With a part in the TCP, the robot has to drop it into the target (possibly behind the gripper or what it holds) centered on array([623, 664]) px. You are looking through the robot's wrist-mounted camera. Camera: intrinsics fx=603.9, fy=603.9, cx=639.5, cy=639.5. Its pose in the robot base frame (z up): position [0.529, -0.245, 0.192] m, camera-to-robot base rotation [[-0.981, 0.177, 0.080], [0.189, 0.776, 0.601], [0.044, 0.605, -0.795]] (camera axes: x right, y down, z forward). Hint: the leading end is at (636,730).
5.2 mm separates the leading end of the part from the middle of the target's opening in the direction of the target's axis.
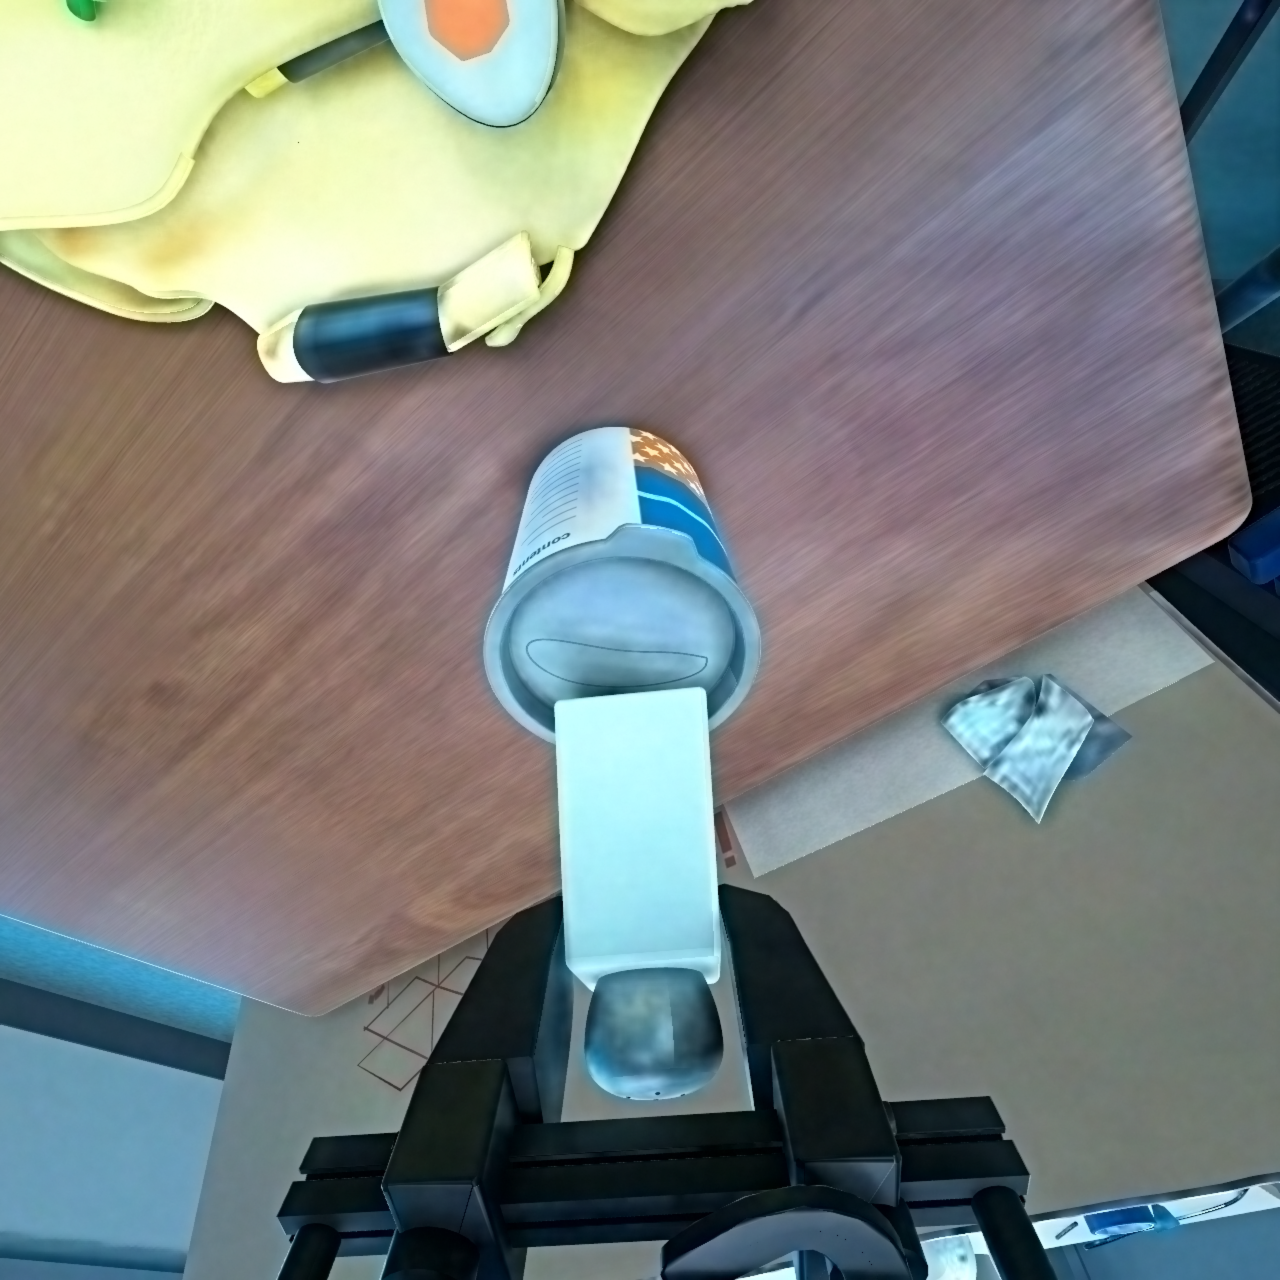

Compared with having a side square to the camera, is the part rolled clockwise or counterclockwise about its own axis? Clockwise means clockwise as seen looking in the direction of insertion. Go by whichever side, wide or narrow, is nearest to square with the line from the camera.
counterclockwise

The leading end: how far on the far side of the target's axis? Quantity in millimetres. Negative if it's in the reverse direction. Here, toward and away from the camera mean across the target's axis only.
+17.4

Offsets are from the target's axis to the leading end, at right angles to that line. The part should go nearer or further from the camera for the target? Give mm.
Nearer, 17.4 mm.

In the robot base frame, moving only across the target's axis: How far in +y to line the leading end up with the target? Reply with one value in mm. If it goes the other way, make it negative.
-17.6

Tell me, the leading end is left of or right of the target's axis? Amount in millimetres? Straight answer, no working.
right, 2.4 mm

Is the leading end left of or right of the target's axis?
right

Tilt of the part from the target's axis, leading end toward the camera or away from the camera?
toward

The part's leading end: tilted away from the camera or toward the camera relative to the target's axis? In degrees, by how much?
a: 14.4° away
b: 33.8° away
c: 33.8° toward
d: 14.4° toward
d

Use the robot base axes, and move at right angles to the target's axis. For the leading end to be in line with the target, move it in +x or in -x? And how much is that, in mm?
-x, 0.5 mm

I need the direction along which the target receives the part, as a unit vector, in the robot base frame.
[0.00, 0.00, -1.00]

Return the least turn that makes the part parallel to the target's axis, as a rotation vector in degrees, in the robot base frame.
[14, -2, 0]

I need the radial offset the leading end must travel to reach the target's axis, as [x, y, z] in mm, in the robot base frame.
[-0.5, -17.6, 0.0]

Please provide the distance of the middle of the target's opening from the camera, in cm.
14.6 cm

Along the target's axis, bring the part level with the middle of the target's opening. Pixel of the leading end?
(635,716)
